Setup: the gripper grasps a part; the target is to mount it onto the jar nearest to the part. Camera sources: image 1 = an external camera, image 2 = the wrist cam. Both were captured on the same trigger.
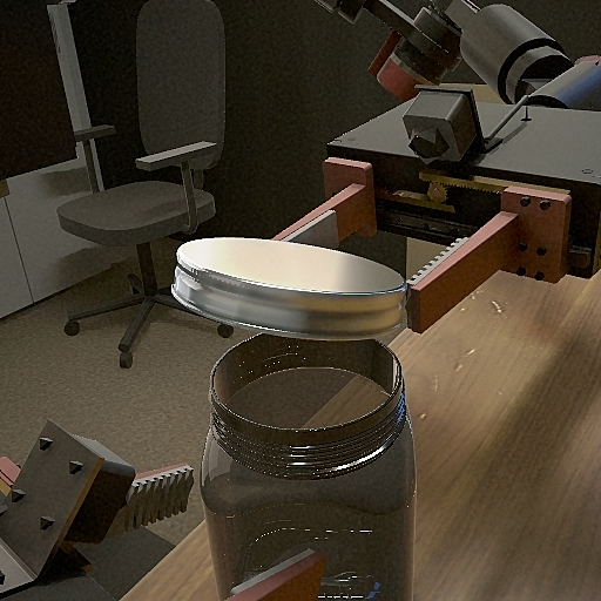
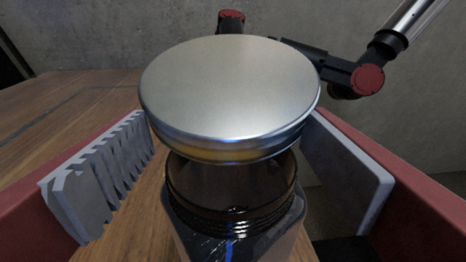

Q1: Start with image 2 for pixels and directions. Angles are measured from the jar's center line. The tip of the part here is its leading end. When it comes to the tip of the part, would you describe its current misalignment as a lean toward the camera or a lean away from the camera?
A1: Away
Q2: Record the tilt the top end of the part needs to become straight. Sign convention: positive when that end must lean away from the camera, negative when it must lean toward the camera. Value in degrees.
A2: 17°
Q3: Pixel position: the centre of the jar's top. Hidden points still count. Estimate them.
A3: [231, 154]
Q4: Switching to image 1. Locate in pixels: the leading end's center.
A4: [286, 302]
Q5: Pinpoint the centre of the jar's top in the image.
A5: [305, 370]
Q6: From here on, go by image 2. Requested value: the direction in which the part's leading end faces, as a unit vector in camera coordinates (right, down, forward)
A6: [0.02, 0.64, 0.77]
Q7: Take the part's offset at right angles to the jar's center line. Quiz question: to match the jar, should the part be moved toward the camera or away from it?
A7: Toward it
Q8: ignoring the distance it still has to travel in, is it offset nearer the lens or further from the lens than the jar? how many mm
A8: further from the lens, 7.5 mm
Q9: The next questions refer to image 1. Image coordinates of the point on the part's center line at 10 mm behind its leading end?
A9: [290, 276]
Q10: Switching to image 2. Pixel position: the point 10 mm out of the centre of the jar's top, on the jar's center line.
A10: [231, 141]
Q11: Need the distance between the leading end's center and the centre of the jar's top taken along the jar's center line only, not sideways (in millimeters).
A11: 33.5
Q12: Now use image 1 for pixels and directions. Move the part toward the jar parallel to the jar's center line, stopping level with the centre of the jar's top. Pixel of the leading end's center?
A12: [292, 379]
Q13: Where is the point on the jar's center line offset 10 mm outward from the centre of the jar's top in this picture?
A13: [304, 349]
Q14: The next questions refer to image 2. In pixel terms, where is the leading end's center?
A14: [231, 97]
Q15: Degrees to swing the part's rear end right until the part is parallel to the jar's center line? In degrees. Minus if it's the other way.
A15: +1
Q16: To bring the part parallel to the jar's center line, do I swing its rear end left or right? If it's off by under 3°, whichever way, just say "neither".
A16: neither
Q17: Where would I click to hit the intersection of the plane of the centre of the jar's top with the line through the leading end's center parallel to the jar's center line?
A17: [231, 146]
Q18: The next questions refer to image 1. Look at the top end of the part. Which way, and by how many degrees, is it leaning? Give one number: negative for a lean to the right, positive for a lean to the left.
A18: -12°
